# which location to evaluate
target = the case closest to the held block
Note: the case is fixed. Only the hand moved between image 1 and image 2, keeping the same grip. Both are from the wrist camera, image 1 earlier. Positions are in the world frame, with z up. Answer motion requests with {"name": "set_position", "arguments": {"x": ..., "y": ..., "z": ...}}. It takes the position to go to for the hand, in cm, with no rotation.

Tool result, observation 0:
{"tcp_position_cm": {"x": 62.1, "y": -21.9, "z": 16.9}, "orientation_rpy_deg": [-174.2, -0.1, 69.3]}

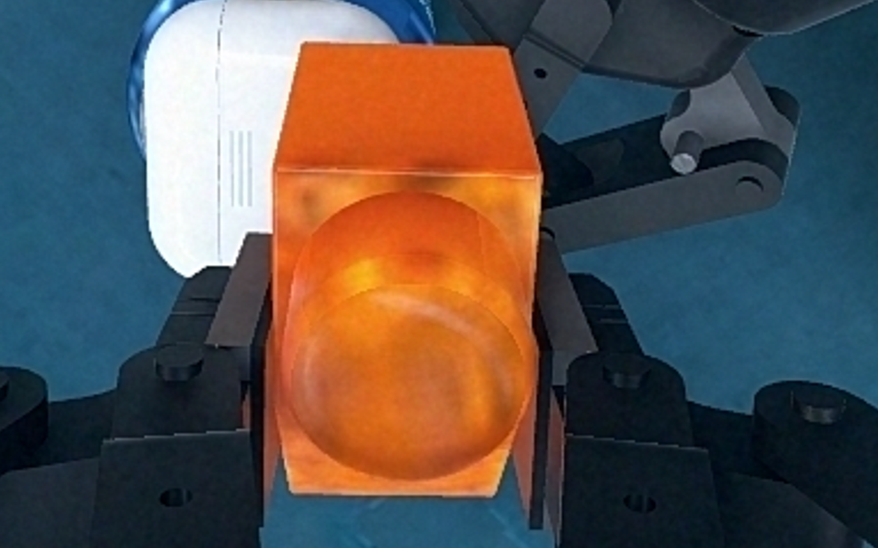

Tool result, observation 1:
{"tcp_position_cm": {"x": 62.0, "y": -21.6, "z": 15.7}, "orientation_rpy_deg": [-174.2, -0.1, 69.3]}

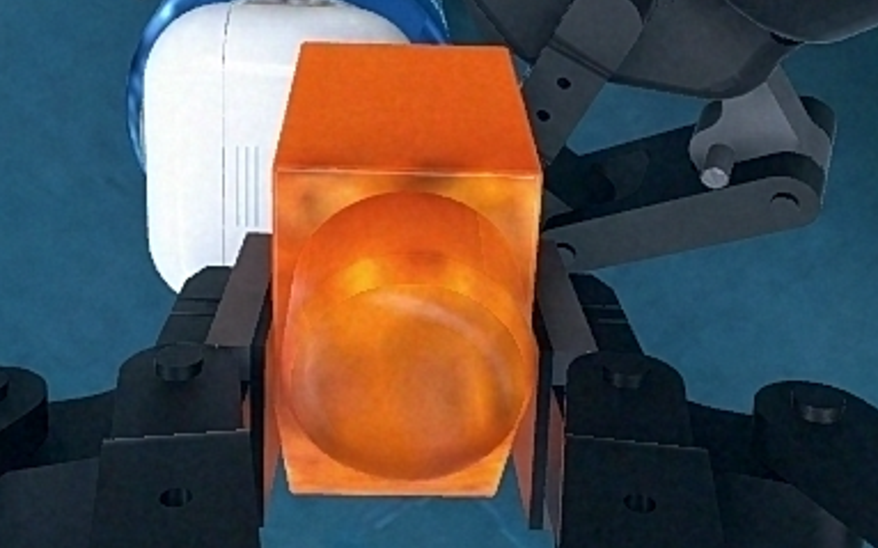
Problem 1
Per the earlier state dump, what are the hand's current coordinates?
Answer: {"x": 62.0, "y": -21.6, "z": 15.7}

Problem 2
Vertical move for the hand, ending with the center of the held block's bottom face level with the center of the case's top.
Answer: {"name": "set_position", "arguments": {"x": 62.0, "y": -21.6, "z": 14.5}}

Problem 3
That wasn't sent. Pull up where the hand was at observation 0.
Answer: {"x": 62.1, "y": -21.9, "z": 16.9}
